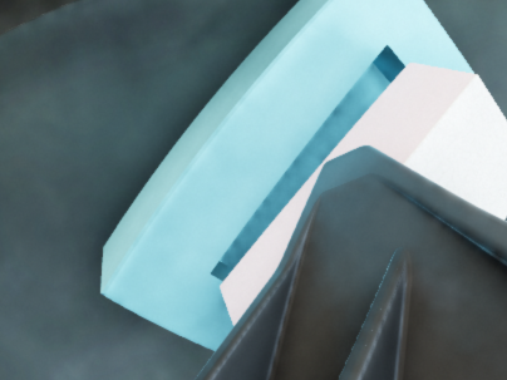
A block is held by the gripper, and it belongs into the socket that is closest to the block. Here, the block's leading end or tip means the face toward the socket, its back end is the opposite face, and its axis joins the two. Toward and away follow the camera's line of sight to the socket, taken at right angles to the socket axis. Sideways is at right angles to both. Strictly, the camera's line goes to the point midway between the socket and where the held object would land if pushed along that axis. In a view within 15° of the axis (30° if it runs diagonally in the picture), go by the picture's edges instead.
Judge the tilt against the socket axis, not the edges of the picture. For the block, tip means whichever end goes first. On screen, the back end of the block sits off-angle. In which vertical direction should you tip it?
Up

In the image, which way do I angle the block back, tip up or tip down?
Tip down

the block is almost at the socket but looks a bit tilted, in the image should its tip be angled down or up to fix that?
its tip should be angled down.

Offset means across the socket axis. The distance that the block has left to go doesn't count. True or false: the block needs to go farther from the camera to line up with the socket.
False

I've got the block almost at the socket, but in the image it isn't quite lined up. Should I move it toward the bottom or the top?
top

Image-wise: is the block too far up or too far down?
Too far down

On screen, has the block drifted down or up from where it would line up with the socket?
Down
